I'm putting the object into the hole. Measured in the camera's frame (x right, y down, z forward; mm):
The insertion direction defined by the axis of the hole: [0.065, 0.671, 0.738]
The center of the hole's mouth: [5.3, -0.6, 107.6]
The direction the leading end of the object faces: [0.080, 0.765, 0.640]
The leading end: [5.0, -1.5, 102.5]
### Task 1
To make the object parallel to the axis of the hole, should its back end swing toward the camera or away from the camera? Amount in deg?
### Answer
8 deg toward
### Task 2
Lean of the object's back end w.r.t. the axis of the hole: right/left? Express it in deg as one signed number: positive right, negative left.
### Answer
-1
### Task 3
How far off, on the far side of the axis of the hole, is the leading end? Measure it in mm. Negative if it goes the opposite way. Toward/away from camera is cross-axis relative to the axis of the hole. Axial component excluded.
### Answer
-2.7
